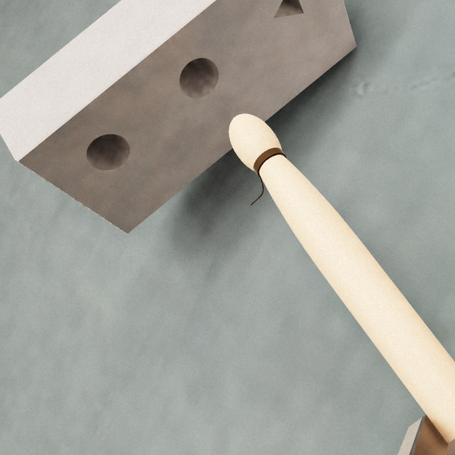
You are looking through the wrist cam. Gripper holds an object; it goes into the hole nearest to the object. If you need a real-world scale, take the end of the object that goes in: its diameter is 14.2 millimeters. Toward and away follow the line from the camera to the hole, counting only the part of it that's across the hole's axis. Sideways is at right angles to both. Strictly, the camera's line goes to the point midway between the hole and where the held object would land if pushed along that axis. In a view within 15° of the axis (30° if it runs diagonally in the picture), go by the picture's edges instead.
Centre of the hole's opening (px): (199, 78)
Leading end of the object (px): (236, 119)
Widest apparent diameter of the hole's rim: 43 px
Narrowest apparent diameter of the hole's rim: 36 px
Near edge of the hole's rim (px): (186, 64)
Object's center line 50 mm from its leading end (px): (321, 230)
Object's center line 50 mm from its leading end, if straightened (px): (321, 215)
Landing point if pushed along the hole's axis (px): (197, 74)

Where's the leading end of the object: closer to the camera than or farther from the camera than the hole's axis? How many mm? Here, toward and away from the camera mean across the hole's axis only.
Closer, 2.0 mm

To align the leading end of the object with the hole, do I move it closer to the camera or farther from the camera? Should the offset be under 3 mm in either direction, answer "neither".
neither

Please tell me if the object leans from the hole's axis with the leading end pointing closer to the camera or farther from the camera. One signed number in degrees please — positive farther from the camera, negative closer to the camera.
-9
